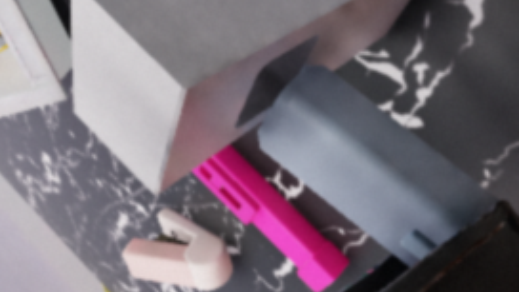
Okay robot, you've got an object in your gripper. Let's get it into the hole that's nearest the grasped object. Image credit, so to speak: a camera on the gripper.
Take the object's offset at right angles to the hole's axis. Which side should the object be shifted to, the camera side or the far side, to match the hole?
The camera side, 10 mm.

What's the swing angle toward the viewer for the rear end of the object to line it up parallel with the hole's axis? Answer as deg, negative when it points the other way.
6

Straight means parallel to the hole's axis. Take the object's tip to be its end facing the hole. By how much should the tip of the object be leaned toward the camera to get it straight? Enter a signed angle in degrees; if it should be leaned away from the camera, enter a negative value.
-6°

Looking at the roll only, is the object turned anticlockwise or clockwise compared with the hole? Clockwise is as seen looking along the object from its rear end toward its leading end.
Clockwise

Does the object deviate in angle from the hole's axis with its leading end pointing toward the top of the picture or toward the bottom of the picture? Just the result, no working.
Down

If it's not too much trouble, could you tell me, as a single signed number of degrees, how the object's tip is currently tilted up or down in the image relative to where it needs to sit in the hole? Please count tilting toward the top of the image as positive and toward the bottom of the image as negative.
-6°

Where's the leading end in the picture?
(282, 98)

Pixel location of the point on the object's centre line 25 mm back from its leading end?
(364, 163)

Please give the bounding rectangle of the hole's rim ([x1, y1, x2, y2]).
[231, 30, 322, 133]

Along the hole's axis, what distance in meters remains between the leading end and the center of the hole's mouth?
0.001 m

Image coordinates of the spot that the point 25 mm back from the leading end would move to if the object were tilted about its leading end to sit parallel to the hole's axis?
(357, 171)

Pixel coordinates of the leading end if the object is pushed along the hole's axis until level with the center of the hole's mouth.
(279, 95)

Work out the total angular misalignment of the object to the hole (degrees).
8 degrees
